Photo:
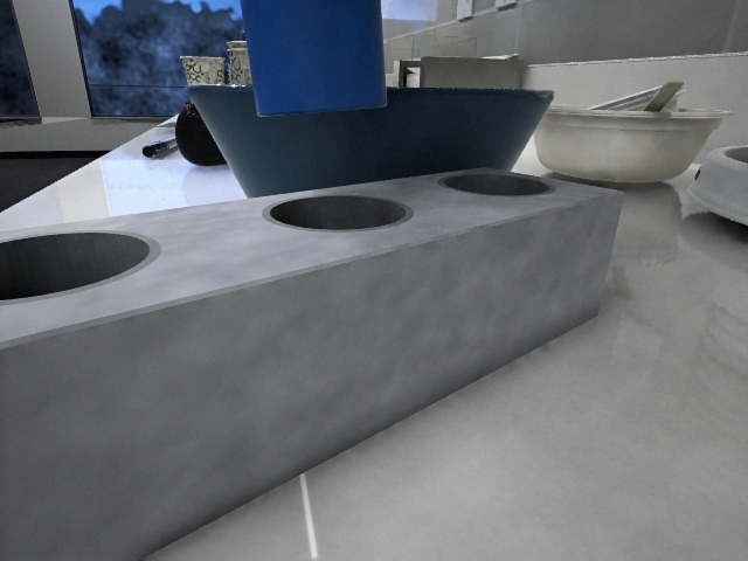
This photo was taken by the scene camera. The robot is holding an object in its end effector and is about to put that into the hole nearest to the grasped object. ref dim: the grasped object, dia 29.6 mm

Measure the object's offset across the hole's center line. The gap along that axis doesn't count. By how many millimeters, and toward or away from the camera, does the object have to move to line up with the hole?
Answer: 6.1 mm toward the camera.

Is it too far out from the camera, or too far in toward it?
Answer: Too far out from the camera, 6.1 mm.

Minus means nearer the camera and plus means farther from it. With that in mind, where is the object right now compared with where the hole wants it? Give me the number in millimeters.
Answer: +6.1 mm

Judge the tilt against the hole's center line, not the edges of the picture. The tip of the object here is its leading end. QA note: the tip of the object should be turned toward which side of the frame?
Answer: Left

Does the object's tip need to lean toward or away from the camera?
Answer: It needs to lean away from the camera.

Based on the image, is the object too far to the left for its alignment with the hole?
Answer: Yes

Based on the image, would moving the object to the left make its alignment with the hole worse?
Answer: Yes

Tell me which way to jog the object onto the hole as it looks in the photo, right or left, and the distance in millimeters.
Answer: Right, 3.2 millimeters
